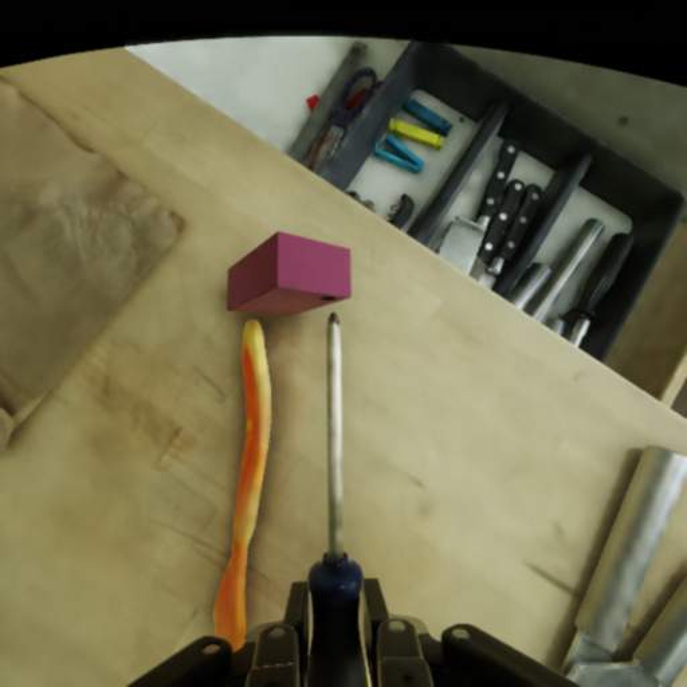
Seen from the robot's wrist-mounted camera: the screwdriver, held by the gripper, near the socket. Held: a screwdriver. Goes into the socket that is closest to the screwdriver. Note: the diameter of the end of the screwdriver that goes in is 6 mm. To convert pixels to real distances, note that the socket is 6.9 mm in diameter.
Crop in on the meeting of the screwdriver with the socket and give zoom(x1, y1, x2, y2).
zoom(240, 270, 380, 410)
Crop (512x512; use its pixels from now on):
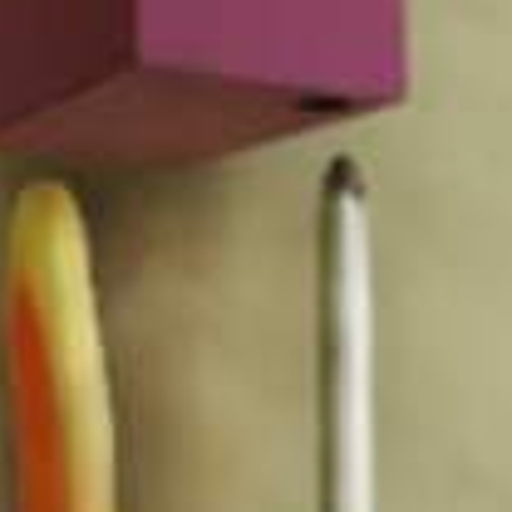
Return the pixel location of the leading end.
(342,155)
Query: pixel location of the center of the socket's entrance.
(323,104)
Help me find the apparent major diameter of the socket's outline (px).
59
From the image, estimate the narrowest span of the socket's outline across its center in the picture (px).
13
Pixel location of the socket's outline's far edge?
(324,111)
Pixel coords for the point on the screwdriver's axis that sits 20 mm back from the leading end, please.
(344,327)
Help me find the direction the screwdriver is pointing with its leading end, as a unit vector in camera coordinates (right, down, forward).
[-0.01, -1.00, 0.09]
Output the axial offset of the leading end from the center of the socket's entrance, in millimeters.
6.5
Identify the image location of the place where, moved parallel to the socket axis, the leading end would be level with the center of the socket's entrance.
(341,100)
